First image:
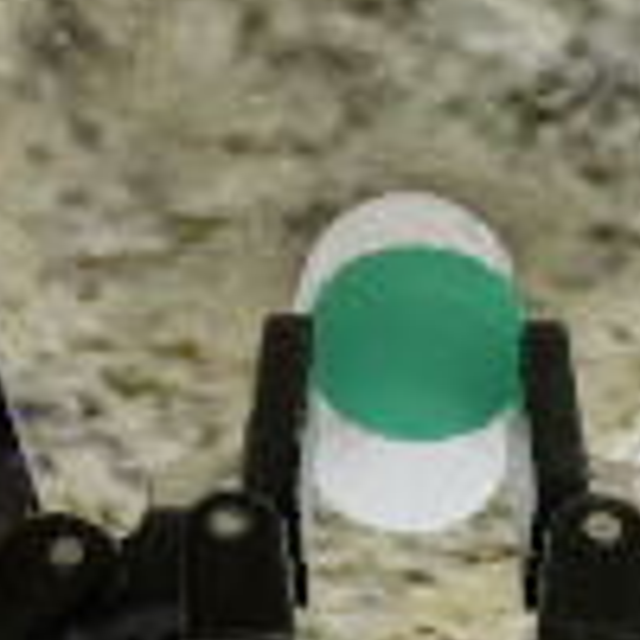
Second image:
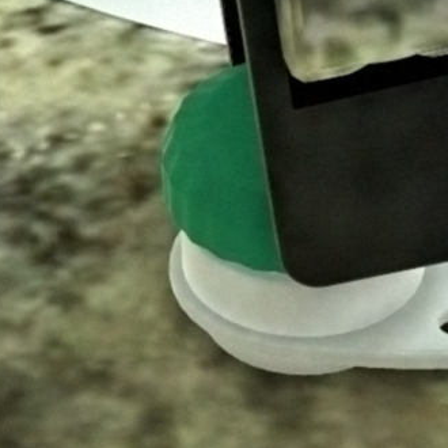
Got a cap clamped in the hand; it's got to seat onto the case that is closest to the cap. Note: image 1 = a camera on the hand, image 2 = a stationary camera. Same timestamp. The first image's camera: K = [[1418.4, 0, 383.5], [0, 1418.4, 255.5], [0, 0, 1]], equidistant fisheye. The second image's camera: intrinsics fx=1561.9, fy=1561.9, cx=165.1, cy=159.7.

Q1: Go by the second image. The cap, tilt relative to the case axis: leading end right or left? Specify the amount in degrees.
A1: 1.3° right
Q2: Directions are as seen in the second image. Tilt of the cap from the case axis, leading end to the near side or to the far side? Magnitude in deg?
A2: 0.8° to the near side
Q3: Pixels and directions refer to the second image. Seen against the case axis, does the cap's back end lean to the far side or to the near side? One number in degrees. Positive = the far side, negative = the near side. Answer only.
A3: +0.8
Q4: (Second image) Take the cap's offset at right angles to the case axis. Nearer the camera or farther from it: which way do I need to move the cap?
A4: Nearer the camera.
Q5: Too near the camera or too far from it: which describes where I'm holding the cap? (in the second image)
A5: Too far from it.
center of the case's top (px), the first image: [405, 319]
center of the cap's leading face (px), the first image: [419, 329]
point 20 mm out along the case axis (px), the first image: [391, 423]
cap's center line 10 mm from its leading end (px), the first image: [414, 378]
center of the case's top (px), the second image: [302, 204]
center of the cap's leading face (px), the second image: [308, 188]
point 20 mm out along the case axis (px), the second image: [304, 47]
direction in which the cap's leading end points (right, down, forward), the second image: [0.06, 0.83, 0.55]
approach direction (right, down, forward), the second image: [0.04, 0.82, 0.57]
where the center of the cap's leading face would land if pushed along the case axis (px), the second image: [308, 193]
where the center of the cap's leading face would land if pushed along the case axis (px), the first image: [419, 325]
